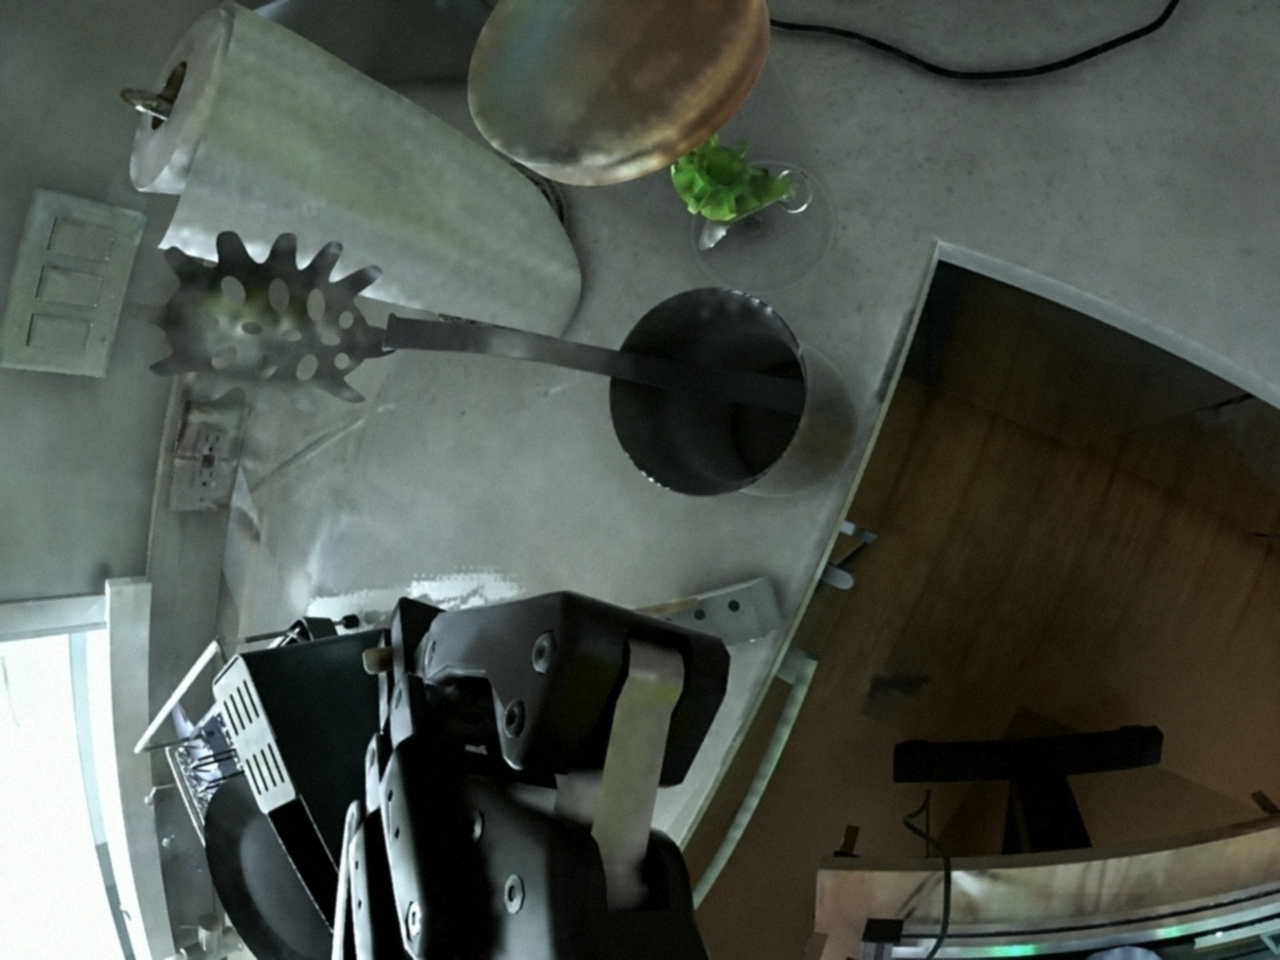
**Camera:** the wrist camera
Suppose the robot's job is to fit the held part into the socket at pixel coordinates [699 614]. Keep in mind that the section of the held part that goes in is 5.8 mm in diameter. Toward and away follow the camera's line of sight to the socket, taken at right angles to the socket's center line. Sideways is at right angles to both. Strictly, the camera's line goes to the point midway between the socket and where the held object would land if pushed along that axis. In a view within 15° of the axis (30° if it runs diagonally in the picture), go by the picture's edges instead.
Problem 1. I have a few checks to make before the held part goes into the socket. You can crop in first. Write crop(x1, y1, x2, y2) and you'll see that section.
crop(650, 560, 750, 660)
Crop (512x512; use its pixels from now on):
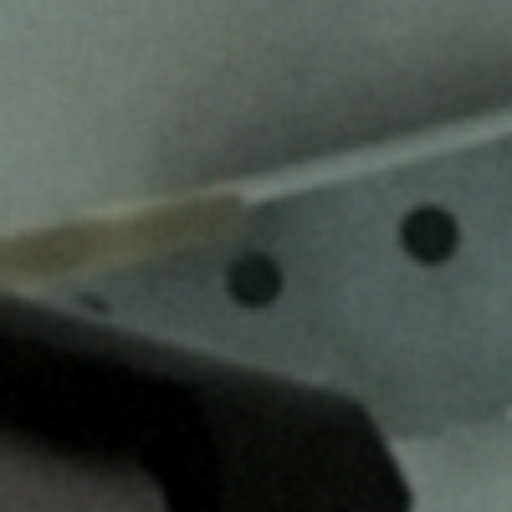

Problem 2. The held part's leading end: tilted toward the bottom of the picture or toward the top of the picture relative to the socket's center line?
down

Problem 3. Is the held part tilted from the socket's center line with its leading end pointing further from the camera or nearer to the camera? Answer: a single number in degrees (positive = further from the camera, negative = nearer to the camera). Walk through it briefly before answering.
Leading end at (229, 210)
50 mm back along its center line: (60, 247)
If it were straight, that would be at (42, 296)
The difference has a component of 36.7 px nearer to the camera
At about 9.16 px/mm, that's 36.7 / 9.16 = 4.0 mm
Its back end leans asin(4.0 / 50) = 5° that way, so its leading end points further from the camera
Final answer: 5

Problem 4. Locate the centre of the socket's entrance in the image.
(253, 279)

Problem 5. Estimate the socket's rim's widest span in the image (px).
62 px

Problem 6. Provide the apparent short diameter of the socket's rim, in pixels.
56 px

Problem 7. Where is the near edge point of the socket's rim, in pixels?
(279, 267)

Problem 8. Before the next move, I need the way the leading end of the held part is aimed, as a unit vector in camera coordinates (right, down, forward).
[0.41, 0.10, 0.91]

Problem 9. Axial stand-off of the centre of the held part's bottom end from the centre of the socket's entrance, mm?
0.6 mm

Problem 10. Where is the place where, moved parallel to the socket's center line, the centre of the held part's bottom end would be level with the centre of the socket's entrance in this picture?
(231, 209)
